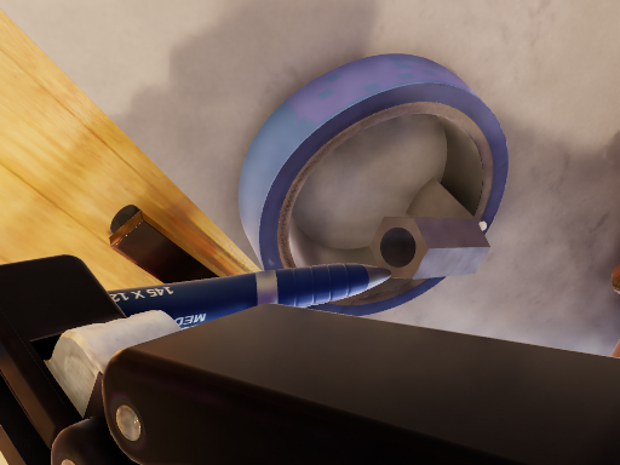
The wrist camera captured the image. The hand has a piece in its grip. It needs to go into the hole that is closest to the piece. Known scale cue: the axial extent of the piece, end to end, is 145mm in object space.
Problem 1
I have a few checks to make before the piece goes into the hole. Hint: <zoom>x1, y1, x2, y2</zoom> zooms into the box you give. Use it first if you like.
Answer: <zoom>280, 190, 440, 350</zoom>
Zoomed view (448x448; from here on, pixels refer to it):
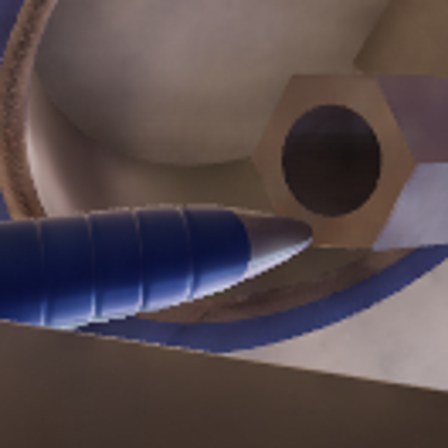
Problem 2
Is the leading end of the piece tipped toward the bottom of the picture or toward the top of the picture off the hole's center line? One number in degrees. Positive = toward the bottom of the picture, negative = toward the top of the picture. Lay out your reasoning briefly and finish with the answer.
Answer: Leading end at (302, 233)
30 mm back along its center line: (112, 263)
If it were straight, that would be at (126, 247)
The difference has a component of 16.0 px toward the bottom of the picture
At about 10.18 px/mm, that's 16.0 / 10.18 = 1.6 mm
Its back end leans asin(1.6 / 30) = 3° that way, so its leading end points toward the top of the picture
=> -3
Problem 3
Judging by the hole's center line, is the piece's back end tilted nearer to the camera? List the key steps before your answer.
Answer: If it were straight, the piece would be seen about 35° from end-on
It's seen about 39° from end-on
Its back end leans 39 - 35 = 4° further from the camera, so its leading end points nearer to the camera
=> No
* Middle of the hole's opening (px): (330, 160)
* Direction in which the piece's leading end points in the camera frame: [0.72, -0.05, 0.69]
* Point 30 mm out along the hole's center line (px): (159, 164)
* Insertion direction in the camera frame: [0.67, 0.01, 0.74]
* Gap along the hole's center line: 2.7 mm
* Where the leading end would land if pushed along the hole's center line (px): (316, 232)
